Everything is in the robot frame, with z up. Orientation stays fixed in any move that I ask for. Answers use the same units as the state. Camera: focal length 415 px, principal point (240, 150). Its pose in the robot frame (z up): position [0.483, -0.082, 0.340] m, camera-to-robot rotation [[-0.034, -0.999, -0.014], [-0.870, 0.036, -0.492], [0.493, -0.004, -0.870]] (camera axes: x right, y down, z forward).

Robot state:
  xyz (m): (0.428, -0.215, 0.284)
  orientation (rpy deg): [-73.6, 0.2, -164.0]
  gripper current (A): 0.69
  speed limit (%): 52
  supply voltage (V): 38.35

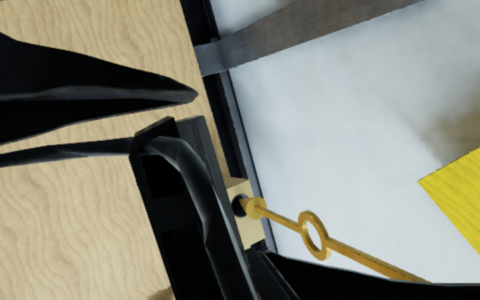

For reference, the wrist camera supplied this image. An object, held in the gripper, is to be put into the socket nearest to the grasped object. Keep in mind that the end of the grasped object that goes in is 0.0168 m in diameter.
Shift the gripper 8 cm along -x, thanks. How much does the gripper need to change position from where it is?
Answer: (-0.080, 0.000, 0.000)

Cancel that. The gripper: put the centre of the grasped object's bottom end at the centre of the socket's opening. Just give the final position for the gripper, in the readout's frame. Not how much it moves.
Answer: (0.423, -0.217, 0.282)

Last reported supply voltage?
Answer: 38.35 V
